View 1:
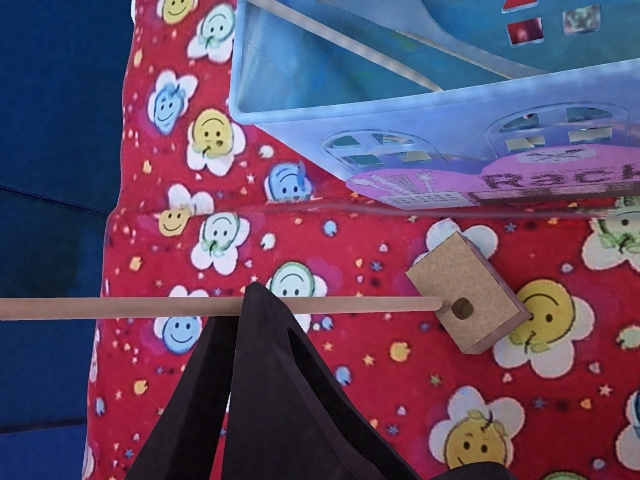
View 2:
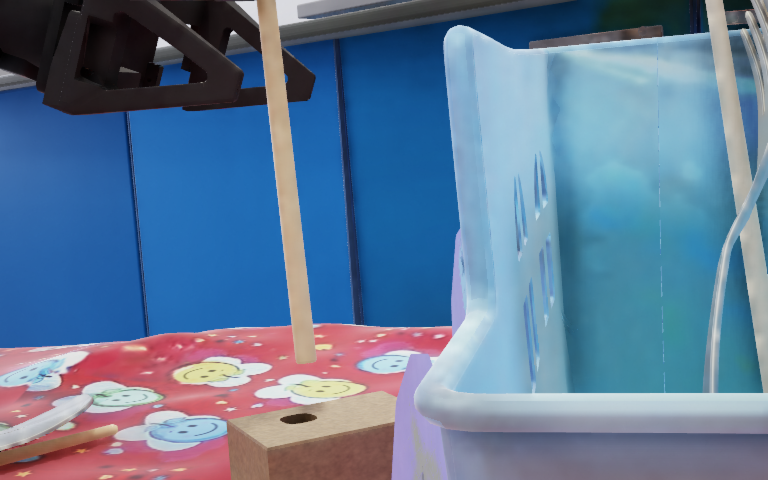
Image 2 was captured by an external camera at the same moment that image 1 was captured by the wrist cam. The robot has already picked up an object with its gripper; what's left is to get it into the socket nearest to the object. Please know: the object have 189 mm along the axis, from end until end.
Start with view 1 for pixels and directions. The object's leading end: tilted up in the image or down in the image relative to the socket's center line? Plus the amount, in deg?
up, 8°

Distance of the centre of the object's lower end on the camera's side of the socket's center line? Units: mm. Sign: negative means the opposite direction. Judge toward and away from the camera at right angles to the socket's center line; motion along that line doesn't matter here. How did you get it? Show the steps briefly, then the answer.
View 1: leading end at (437, 303), socket at (462, 308)
View 2: leading end at (306, 363), socket at (298, 418)
Let g be the gap along the axis, d the offset away from view 1's camera, and s the offset downward in view 1
s ≈ 0.8 mm
In view 1 it looks 9.6 mm out along the axis: 0.27 g + 0.96 d - 0.01 s = 9.6
In view 2 it looks 12.7 mm out along the axis: 0.97 g + 0.22 d + 0.14 s = 12.7
Solving: g = 11.4 mm, d = 6.8 mm
=> -6.8

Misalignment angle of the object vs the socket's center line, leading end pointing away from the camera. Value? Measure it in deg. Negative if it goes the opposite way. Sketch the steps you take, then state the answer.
Leading end at (437, 303)
50 mm back along its center line: (359, 304)
If it were straight, that would be at (387, 289)
The difference has a component of 24.7 px away from the camera
At about 2.9 px/mm, that's 24.7 / 2.9 = 8.5 mm
Its rear end leans asin(8.5 / 50) = 10° that way, so its leading end points towards the camera
=> -10

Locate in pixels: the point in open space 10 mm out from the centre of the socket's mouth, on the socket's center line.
(455, 306)

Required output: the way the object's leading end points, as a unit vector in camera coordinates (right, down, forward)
[0.65, 0.08, 0.75]

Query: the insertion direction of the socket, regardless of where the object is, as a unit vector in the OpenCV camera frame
[0.49, 0.18, 0.85]

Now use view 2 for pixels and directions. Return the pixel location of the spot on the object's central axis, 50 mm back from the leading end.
(283, 156)

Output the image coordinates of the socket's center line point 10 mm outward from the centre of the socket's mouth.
(295, 376)

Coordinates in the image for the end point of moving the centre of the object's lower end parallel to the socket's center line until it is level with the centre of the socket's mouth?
(310, 410)

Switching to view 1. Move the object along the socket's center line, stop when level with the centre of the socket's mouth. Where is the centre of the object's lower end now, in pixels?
(445, 306)
